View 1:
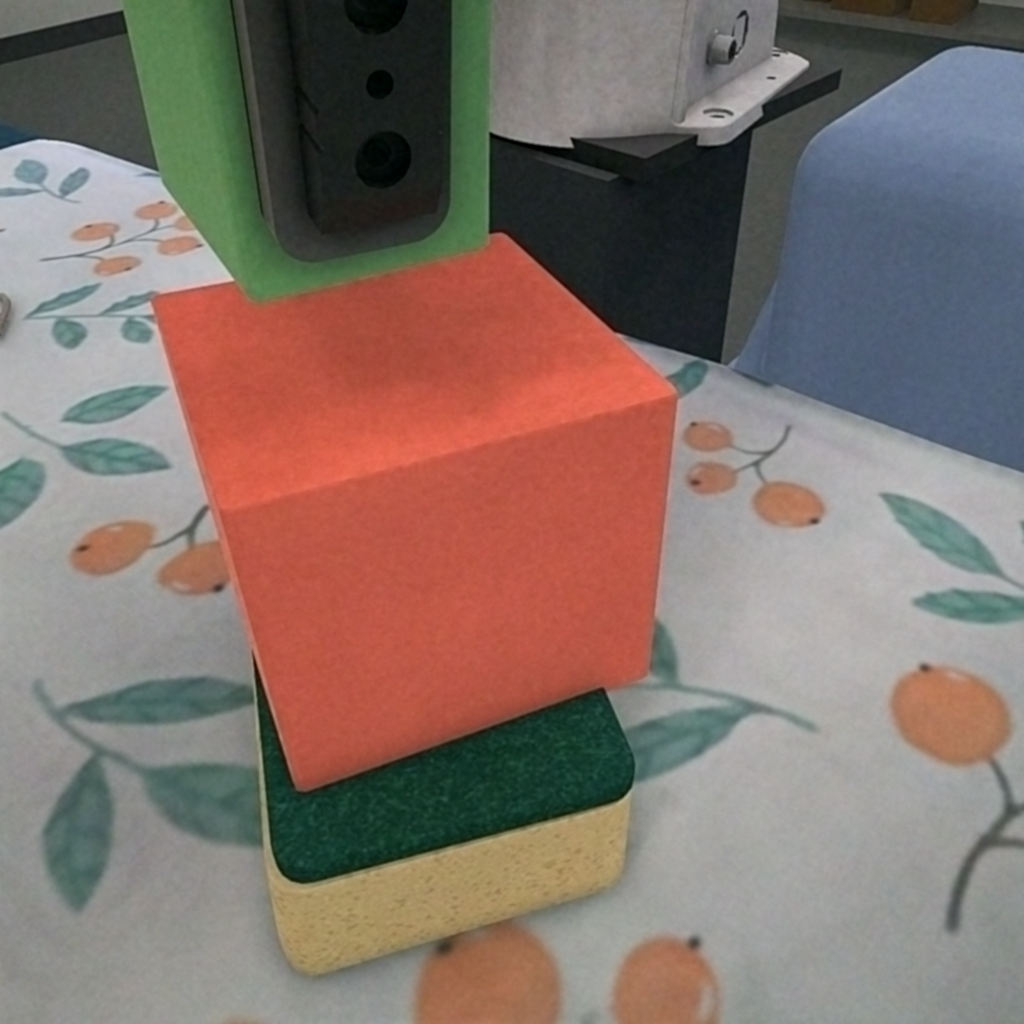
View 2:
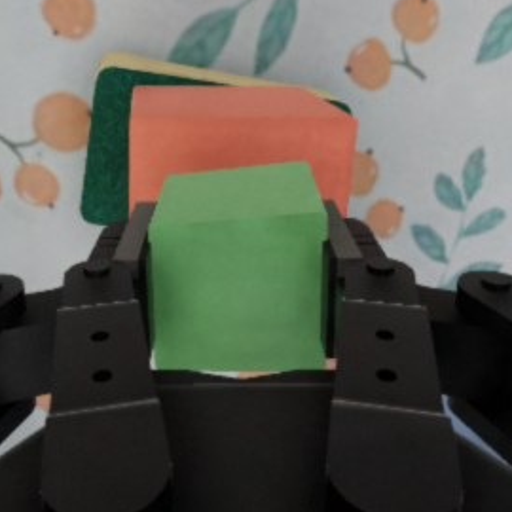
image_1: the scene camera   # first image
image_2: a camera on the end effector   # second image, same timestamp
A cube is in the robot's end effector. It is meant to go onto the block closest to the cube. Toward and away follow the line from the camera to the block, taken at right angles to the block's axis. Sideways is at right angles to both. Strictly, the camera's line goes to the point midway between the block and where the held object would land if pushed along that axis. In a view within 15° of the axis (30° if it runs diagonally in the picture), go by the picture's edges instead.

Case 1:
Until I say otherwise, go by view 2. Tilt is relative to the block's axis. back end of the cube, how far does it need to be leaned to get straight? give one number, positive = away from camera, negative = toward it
+3°
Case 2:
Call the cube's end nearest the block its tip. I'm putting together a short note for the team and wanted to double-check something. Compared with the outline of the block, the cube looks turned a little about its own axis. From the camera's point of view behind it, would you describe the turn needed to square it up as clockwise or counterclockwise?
Clockwise
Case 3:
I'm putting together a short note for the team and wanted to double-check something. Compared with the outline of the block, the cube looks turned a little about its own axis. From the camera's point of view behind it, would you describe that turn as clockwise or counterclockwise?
Counterclockwise
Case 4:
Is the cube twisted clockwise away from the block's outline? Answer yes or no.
No
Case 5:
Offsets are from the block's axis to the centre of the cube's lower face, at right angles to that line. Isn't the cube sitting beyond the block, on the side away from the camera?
No
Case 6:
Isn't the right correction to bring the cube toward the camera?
No
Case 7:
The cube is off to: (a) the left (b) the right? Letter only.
a
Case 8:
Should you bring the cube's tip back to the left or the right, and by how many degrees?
The left, 6°
